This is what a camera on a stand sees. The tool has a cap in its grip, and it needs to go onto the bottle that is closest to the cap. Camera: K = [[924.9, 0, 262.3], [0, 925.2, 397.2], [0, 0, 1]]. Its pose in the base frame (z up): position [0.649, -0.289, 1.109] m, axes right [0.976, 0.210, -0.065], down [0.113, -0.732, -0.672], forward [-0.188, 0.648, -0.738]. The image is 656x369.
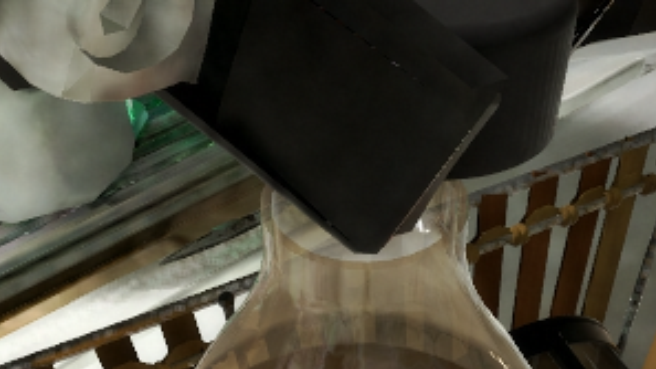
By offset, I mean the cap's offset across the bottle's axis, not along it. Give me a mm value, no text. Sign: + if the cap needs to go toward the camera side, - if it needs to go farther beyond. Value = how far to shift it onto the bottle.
-4.4
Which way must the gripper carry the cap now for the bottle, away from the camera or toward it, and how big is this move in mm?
Away from the camera, 4.4 mm.
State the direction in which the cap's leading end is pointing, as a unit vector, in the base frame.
[-0.05, -0.09, -0.99]
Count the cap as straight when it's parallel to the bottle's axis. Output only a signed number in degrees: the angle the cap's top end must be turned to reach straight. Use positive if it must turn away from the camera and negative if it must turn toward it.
-5
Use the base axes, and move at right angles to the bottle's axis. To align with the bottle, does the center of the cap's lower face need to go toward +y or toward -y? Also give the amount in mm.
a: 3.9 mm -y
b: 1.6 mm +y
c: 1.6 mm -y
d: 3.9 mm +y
d
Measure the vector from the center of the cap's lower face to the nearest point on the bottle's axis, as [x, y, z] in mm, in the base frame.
[-5.6, 3.9, 0.0]
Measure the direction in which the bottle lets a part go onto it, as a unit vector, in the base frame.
[0.00, 0.00, -1.00]
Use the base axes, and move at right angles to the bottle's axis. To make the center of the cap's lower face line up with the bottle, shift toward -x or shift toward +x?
-x
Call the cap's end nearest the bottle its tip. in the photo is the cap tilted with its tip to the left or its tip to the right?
left
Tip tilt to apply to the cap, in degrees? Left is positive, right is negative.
-3°
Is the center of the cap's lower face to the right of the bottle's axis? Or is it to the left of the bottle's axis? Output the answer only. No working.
right
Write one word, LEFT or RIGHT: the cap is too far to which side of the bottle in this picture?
RIGHT
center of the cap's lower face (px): [414, 110]
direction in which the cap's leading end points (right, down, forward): [0.00, 0.73, 0.68]
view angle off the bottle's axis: 54°
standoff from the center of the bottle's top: 14.9 mm
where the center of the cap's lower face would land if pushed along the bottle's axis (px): [407, 223]
